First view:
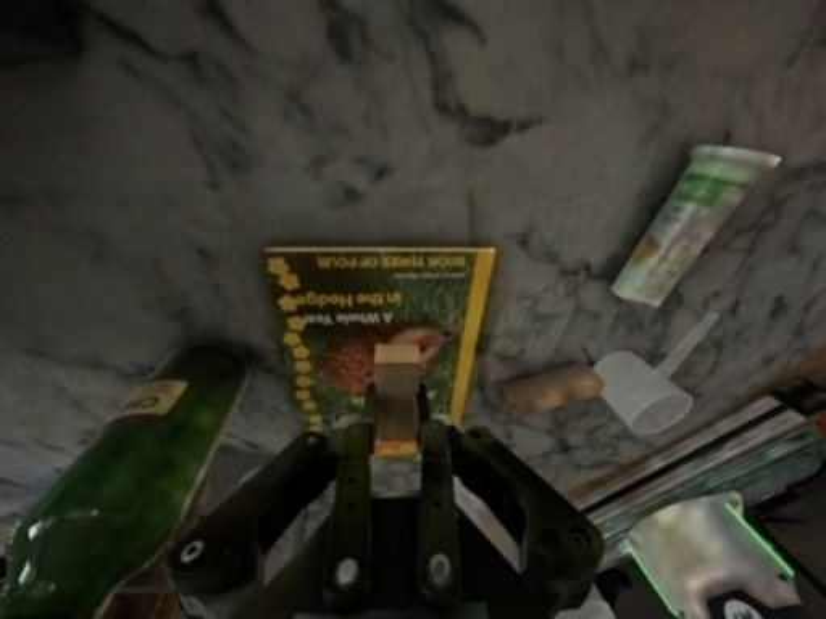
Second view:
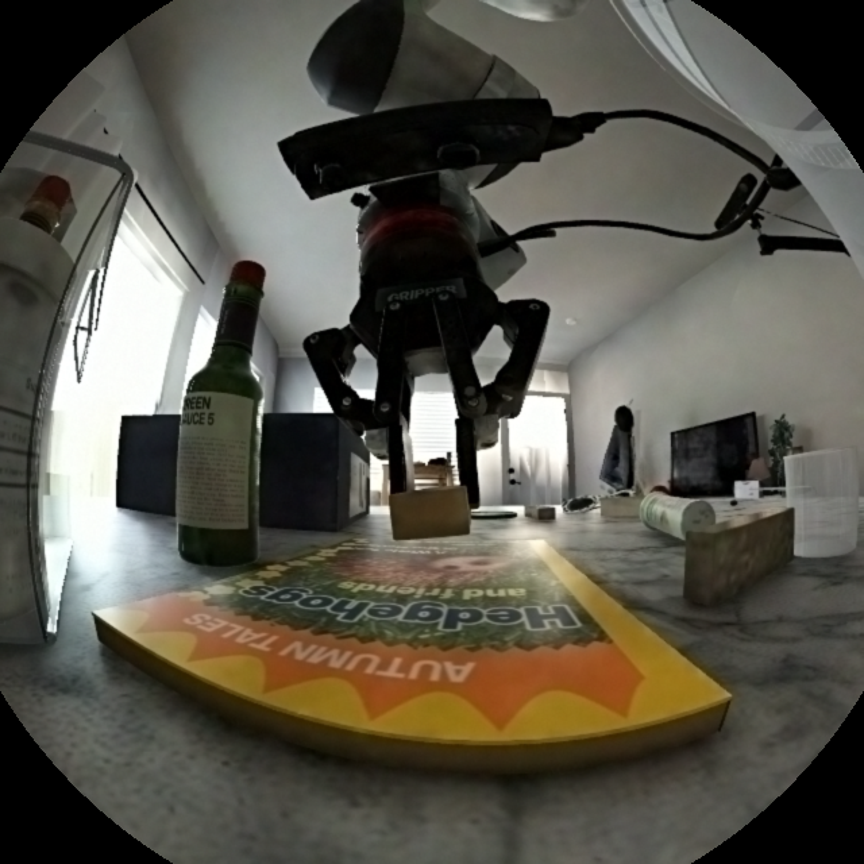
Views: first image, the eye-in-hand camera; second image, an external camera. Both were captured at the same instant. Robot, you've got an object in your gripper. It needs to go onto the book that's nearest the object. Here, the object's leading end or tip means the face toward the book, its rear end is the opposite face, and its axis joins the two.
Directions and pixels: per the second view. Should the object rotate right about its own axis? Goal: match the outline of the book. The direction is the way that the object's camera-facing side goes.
No
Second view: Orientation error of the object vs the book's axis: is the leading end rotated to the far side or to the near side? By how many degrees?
1° to the far side
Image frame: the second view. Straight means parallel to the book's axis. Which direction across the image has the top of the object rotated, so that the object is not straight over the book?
Left
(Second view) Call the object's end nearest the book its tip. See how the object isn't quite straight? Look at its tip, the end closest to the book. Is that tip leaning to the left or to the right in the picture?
Right
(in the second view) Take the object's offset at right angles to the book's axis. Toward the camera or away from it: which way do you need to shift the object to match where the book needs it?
Toward
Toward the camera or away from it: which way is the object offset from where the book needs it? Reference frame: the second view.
Away
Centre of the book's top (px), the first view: x=386, y=378
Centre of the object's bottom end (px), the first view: x=398, y=387
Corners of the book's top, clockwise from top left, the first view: x=260, y=251, x=497, y=251, x=455, y=447, x=311, y=463
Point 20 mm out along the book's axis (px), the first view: x=388, y=399
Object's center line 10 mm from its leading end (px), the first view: x=397, y=399
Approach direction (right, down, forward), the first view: [-0.14, -0.51, 0.85]
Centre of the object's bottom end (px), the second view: x=441, y=524
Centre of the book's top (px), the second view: x=422, y=575
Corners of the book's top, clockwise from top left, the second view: x=90, y=611, x=355, y=537, x=544, y=539, x=734, y=696
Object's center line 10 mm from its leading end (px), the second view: x=439, y=500
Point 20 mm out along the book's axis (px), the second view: x=422, y=527
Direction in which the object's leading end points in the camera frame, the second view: [0.11, 0.98, -0.15]
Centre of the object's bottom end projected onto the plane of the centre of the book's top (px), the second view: x=441, y=570
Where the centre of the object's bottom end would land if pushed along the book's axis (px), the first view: x=395, y=366
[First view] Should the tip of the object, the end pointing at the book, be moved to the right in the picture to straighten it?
No
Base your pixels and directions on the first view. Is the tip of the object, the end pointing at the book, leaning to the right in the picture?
Yes
